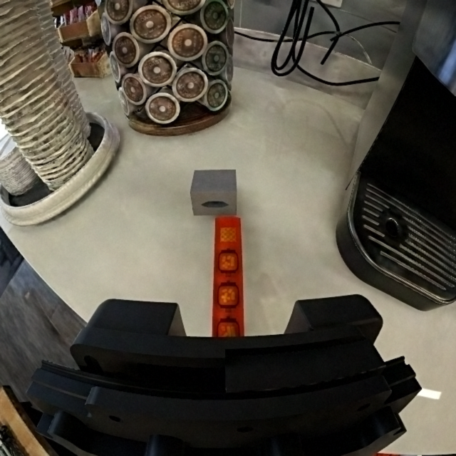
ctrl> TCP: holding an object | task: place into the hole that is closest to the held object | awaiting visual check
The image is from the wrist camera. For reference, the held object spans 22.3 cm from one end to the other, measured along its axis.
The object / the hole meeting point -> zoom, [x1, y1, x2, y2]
[190, 190, 340, 340]
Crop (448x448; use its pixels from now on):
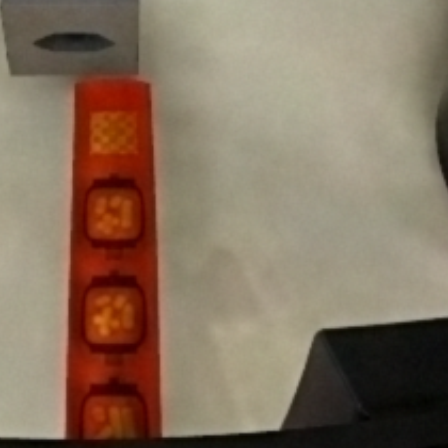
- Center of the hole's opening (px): [74, 42]
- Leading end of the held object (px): [112, 82]
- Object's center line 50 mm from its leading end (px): [113, 240]
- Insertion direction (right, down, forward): [0.00, -0.73, 0.69]
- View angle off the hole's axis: 41°
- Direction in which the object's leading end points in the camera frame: [0.00, -0.84, 0.54]
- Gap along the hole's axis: 7 mm
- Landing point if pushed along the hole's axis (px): [112, 65]

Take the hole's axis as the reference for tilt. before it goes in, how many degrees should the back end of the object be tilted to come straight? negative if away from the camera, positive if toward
+10°

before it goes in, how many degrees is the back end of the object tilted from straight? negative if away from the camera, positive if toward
-10°

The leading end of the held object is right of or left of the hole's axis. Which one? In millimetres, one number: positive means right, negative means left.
12

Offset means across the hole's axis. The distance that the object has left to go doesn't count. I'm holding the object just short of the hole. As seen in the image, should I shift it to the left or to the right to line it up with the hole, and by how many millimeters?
To the left, 12 mm

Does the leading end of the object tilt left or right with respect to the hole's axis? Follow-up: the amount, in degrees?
Left, 1°

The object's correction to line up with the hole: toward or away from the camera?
Toward

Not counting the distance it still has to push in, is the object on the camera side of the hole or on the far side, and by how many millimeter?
On the far side, 9 mm.
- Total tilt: 10°
